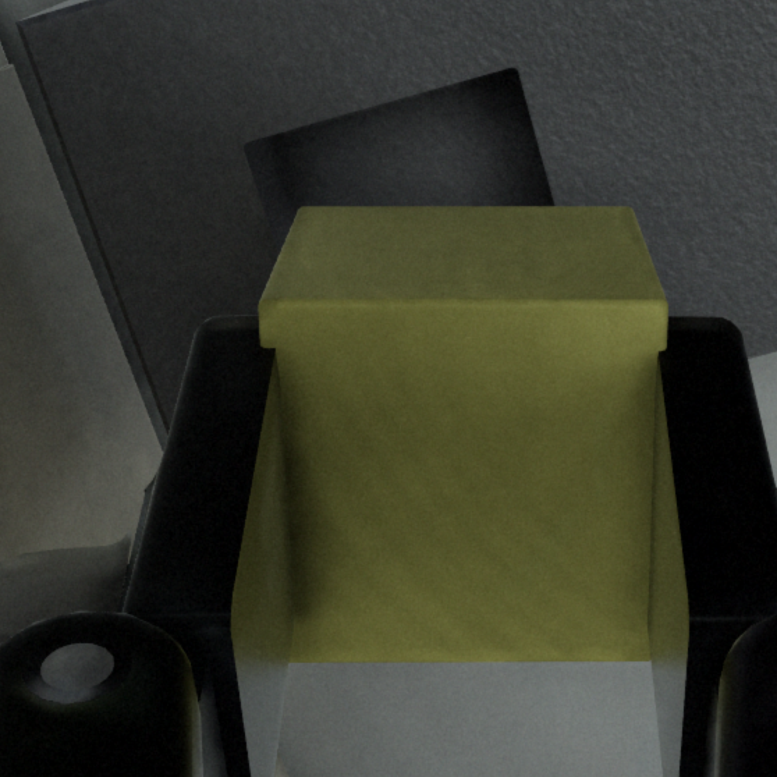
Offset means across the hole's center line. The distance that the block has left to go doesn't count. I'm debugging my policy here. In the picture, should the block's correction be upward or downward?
Upward

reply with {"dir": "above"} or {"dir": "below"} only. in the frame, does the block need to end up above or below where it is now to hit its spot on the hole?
{"dir": "above"}

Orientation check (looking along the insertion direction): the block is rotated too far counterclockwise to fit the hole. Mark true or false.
False

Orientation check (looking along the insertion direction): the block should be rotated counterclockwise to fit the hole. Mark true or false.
True

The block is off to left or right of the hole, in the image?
Right
